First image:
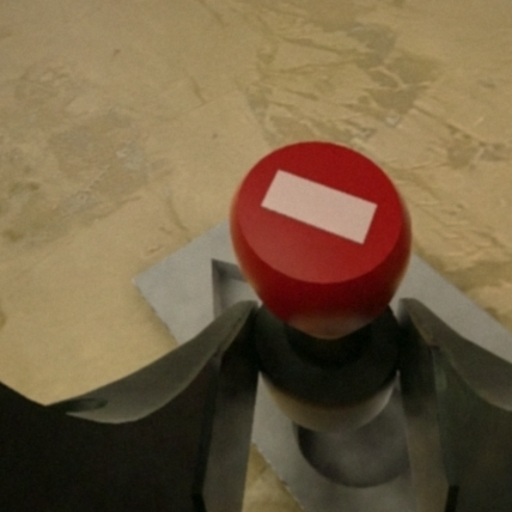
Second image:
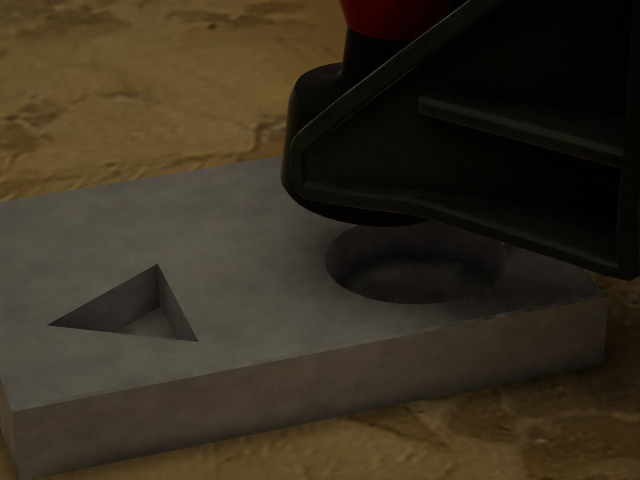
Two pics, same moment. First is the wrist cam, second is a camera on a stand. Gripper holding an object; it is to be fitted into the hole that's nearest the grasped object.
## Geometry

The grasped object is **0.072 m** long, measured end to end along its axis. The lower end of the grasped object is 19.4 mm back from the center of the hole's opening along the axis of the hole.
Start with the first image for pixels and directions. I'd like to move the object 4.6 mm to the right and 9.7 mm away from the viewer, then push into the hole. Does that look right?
Not yet. That move goes the wrong way. Tilt the object's top 3.1° to the left and 5.4° away from the viewer, pivoting on its lower end. Shift the object 4.6 mm to the right and 9.7 mm toward the viewer. Then slide it straight in.
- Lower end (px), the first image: (327, 365)
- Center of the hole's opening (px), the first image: (356, 419)
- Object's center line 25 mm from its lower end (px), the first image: (323, 327)
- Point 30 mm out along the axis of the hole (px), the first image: (347, 376)
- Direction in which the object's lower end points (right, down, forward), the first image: [0.02, 0.51, 0.86]
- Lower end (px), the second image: (371, 188)
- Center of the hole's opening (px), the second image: (416, 258)
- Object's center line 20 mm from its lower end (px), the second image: (381, 104)
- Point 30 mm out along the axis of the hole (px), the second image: (419, 138)
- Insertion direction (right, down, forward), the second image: [0.00, 0.86, 0.51]
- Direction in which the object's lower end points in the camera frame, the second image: [-0.10, 0.87, 0.47]
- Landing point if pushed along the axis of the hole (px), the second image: (370, 265)
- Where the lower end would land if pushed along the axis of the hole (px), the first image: (334, 393)
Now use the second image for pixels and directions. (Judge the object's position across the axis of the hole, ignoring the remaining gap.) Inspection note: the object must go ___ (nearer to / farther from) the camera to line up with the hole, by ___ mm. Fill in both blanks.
Farther from, 3.5 mm
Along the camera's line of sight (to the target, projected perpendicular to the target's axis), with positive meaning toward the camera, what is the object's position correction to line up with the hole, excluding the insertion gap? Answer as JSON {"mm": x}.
{"mm": -3.5}
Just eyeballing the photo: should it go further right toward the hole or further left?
It should go further right.
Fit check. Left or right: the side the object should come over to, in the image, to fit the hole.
Right
